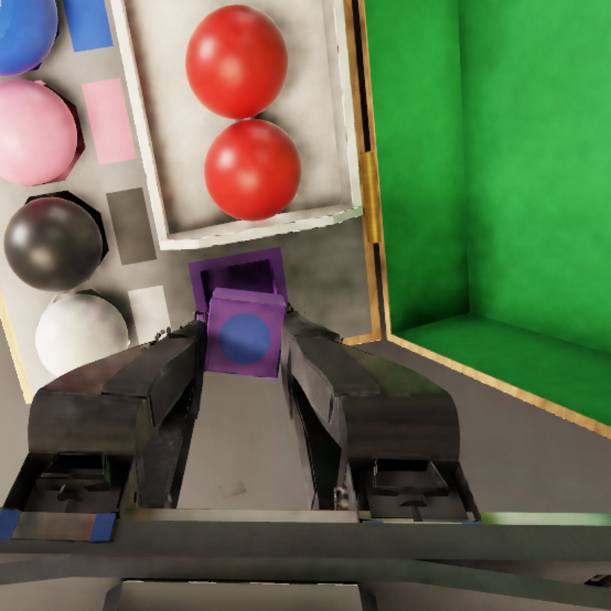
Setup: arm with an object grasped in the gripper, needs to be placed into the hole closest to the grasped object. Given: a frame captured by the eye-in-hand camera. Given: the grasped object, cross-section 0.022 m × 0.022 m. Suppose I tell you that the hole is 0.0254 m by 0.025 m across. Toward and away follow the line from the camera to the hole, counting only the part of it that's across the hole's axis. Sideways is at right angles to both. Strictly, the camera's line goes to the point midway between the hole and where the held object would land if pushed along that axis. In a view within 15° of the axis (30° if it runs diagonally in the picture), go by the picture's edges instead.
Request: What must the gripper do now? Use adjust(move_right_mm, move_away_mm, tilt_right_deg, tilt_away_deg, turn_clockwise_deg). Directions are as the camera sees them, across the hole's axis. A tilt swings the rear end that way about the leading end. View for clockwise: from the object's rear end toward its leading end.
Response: adjust(1.8, -4.4, 4, 6, -15)
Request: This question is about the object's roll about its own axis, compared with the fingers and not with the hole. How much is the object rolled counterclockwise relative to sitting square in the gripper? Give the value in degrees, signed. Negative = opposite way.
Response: -7
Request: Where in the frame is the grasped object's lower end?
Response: [245, 323]
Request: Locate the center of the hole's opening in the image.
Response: [241, 300]
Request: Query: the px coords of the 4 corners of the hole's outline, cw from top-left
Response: [199, 270], [273, 259], [281, 328], [211, 339]
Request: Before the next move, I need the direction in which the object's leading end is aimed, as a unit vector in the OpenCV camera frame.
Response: [0.03, -0.20, 0.98]
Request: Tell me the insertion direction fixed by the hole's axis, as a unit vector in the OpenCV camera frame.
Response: [-0.08, -0.28, 0.96]
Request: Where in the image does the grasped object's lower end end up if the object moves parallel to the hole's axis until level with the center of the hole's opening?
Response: [241, 313]
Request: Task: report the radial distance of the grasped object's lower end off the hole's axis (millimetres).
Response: 5
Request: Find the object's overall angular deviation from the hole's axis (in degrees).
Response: 8
